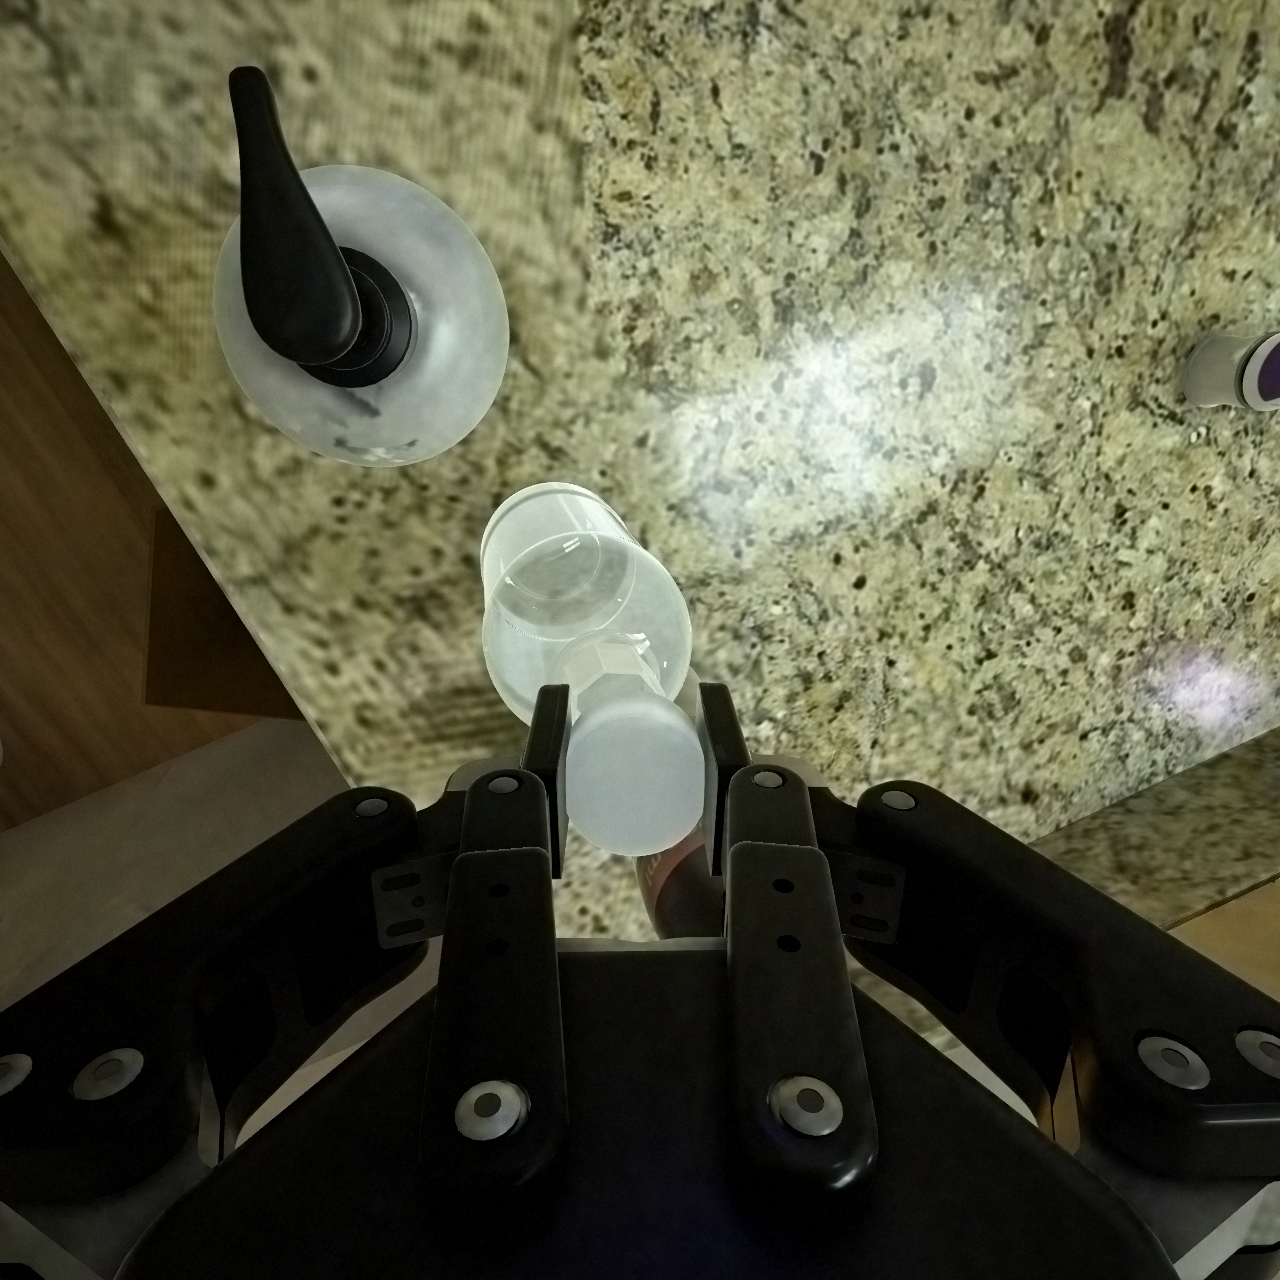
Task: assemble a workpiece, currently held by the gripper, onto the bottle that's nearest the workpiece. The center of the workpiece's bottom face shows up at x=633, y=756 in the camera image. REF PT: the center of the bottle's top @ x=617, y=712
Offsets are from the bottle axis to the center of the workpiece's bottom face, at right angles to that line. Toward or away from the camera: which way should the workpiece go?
Toward the camera

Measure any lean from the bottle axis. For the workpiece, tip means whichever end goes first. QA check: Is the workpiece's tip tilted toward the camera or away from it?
The tip is tilted 13° away from the camera.

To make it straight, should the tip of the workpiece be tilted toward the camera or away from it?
The tip should be tilted 13° toward the camera.

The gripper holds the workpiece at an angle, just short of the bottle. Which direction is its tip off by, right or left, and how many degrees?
Right, 6 degrees

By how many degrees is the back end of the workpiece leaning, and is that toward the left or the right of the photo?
6°, toward the left.
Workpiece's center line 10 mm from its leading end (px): x=634, y=772
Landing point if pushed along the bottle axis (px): x=619, y=721
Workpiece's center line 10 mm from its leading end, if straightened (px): x=643, y=780
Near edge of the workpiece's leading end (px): x=610, y=693
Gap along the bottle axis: 17 mm
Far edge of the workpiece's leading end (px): x=655, y=817
